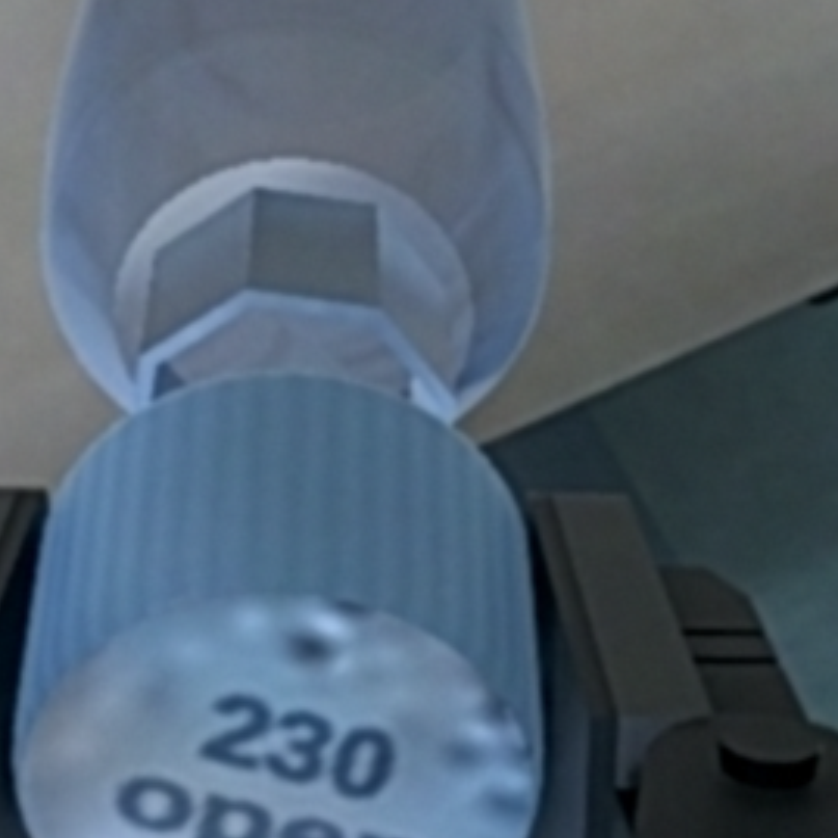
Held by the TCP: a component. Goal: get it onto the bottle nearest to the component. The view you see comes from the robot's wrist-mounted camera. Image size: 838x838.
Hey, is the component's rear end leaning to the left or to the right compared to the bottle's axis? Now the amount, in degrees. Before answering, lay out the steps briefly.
Leading end at (285, 568)
20 mm back along its center line: (277, 771)
If it were straight, that would be at (278, 765)
The difference has a component of 0.7 px to the left
At about 16.22 px/mm, that's 0.7 / 16.22 = 0.0 mm
Its rear end leans asin(0.0 / 20) = 0° that way
Final answer: 0°
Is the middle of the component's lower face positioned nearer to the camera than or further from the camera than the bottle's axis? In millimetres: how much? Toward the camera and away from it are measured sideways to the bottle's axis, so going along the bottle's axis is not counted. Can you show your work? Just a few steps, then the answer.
Leading end at (285, 568), bottle at (288, 435)
Gap along the axis ≈ 31.3 mm
Pushed straight on, it lands at (293, 336)
Its miss has a component of 98.6 px nearer to the camera
Scale that way ≈ 10.28 px/mm
Offset = 98.6 / 10.28 = 9.6 mm
Final answer: Nearer, 9.6 mm
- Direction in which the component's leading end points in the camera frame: [0.01, -0.46, 0.89]
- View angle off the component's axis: 38°
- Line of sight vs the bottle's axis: 33°
